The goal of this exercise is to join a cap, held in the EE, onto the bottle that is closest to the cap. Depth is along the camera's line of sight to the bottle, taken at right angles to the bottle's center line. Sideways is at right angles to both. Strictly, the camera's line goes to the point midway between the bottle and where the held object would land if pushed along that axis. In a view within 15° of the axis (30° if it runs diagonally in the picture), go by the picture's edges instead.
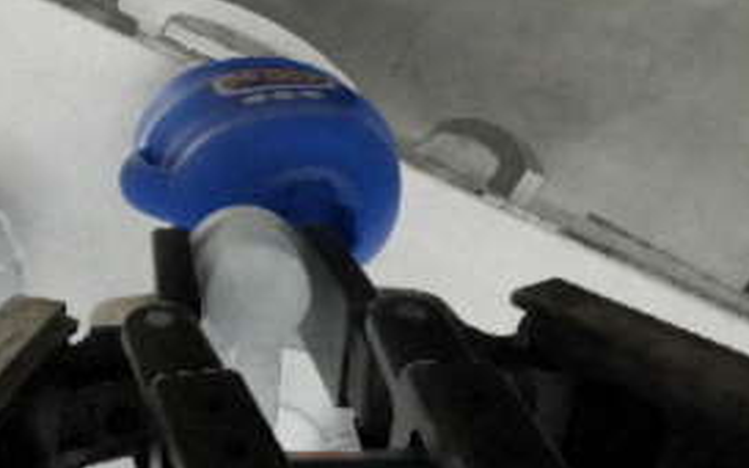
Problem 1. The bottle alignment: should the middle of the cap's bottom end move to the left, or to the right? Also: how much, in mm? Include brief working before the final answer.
Leading end at [241, 263], bottle at [318, 232]
Gap along the axis ≈ 9.0 mm
Pushed straight on, it lands at [235, 249]
Its miss has a component of 81.0 px to the left
Scale that way ≈ 4.72 px/mm
Offset = 81.0 / 4.72 = 17.2 mm
Answer: Right, 17.2 mm
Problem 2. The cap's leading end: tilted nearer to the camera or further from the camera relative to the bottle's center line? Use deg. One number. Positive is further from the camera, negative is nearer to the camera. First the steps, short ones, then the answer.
Leading end at [241, 263]
20 mm back along its center line: [254, 290]
If it were straight, that would be at [255, 301]
The difference has a component of 9.4 px nearer to the camera
At about 4.95 px/mm, that's 9.4 / 4.95 = 1.9 mm
Its rear end leans asin(1.9 / 20) = 5° that way, so its leading end points further from the camera
Answer: 5
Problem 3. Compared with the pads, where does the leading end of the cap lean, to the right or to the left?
Right
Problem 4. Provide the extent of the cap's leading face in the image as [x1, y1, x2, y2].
[181, 204, 301, 320]
